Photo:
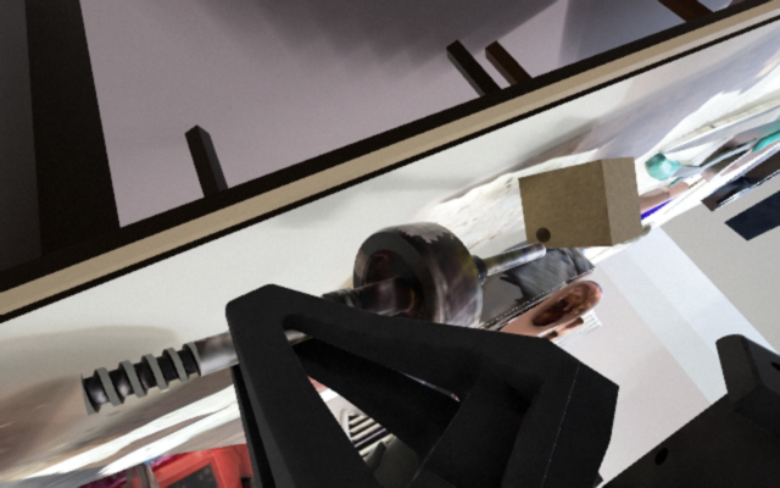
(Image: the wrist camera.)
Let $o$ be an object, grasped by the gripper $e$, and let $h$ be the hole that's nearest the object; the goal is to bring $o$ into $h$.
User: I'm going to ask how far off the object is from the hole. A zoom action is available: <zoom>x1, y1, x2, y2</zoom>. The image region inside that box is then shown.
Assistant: <zoom>470, 180, 600, 310</zoom>
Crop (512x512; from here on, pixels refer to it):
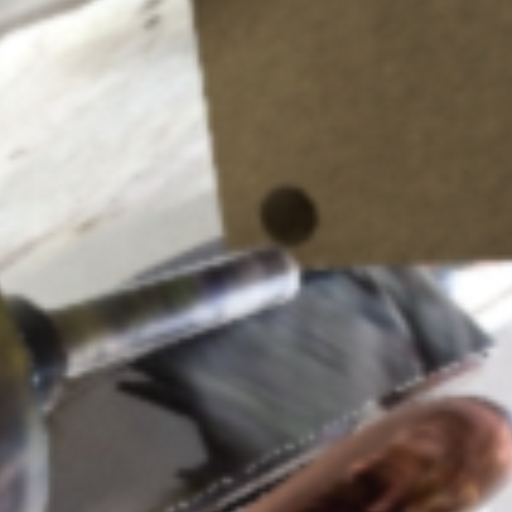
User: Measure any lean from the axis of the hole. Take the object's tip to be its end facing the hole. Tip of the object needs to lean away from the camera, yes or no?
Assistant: No
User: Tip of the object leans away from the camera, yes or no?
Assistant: Yes
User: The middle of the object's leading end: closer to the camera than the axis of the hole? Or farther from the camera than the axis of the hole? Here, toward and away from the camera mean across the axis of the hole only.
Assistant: Closer
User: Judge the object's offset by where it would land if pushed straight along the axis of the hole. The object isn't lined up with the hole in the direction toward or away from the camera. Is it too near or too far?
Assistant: Too near
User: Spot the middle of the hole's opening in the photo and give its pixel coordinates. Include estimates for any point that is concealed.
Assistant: [288, 216]
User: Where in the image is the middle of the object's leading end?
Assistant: [273, 273]
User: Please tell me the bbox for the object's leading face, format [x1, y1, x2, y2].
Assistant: [245, 243, 303, 302]
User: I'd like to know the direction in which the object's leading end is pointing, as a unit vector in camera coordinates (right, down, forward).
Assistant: [0.76, -0.15, 0.63]
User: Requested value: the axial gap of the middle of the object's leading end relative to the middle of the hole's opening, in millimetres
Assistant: 14.8
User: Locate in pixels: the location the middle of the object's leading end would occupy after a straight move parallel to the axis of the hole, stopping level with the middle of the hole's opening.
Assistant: [334, 254]
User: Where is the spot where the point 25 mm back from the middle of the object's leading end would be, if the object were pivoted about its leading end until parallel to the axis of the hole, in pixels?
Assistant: [157, 310]
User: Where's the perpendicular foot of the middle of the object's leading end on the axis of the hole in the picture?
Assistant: [226, 233]
